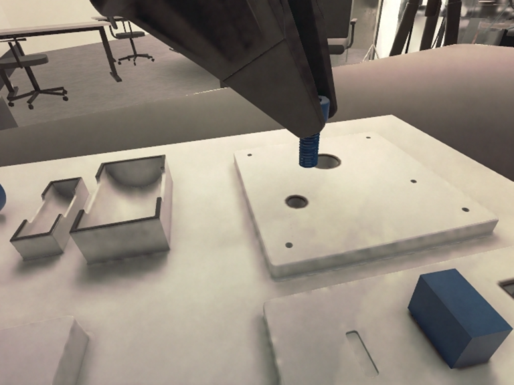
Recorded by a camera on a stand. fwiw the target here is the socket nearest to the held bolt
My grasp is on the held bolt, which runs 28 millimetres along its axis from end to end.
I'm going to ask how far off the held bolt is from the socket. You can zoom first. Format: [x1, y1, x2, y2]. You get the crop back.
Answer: [230, 100, 390, 260]
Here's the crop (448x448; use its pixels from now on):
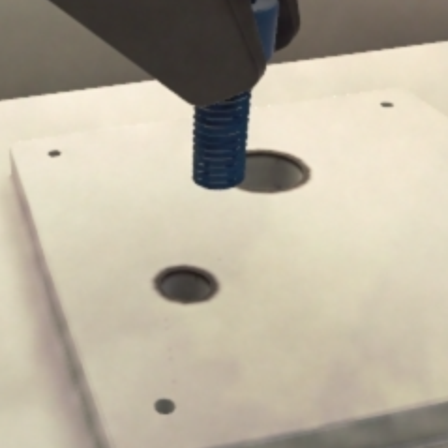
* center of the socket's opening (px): (185, 284)
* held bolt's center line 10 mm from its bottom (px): (222, 120)
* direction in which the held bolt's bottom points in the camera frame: [0.04, 0.82, 0.58]
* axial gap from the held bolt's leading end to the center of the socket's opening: 30.1 mm
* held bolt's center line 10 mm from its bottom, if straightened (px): (221, 119)
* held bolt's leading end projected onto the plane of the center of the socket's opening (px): (209, 329)
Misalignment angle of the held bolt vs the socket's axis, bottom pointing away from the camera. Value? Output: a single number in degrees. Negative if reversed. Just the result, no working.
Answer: 1
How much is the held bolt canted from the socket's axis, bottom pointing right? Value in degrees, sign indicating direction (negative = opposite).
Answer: -1
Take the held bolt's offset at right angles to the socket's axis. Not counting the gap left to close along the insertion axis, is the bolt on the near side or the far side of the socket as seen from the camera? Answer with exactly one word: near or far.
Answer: near
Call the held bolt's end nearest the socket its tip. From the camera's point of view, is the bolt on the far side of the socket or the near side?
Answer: The near side
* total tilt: 1°
